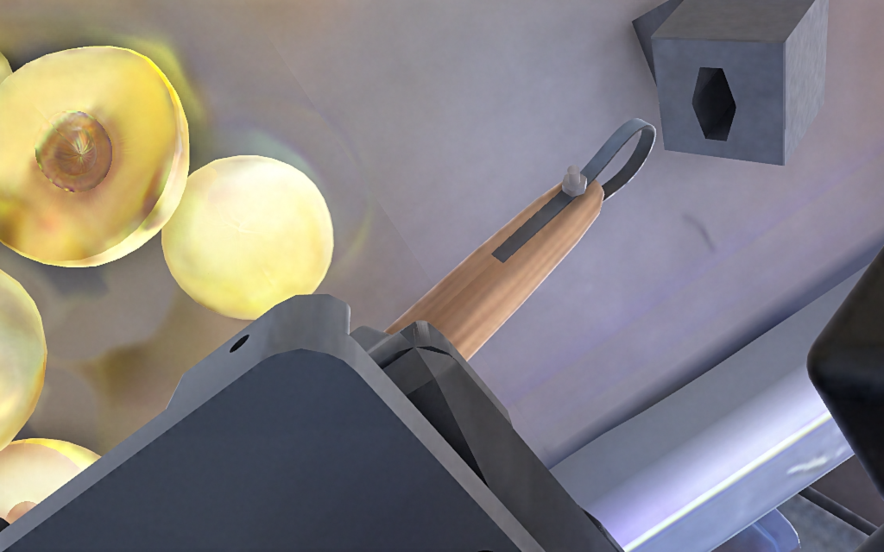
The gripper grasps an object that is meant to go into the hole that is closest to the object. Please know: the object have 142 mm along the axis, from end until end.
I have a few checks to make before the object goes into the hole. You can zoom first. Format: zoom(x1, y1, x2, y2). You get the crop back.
zoom(480, 0, 820, 340)
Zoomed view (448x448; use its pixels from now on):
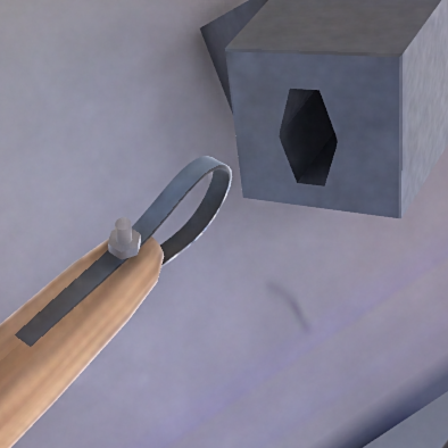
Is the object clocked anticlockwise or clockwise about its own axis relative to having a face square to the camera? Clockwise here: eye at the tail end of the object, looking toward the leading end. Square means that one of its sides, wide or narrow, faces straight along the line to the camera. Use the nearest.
Anticlockwise
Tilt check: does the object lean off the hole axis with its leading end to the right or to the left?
Right
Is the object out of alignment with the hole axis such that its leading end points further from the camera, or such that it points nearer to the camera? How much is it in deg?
14° nearer
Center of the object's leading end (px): [224, 172]
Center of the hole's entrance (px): [307, 138]
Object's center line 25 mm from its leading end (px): [142, 250]
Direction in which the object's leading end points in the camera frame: [0.71, -0.67, 0.23]
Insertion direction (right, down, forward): [0.59, -0.66, 0.47]
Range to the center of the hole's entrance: 21.9 cm
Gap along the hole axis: 21.7 mm
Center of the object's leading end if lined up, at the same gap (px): [263, 197]
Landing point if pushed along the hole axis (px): [270, 115]
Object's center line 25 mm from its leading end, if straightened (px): [164, 246]
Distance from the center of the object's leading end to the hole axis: 9.3 mm
